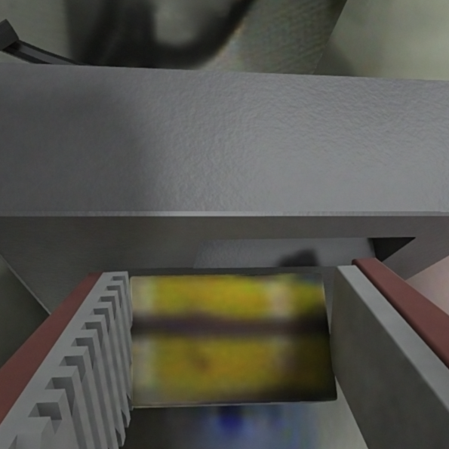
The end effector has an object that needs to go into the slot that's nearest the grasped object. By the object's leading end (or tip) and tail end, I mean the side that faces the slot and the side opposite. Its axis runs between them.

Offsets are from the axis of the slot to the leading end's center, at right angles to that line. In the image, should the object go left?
No
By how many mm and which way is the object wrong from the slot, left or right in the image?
14.4 mm left
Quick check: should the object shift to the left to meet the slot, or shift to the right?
It should shift to the right.
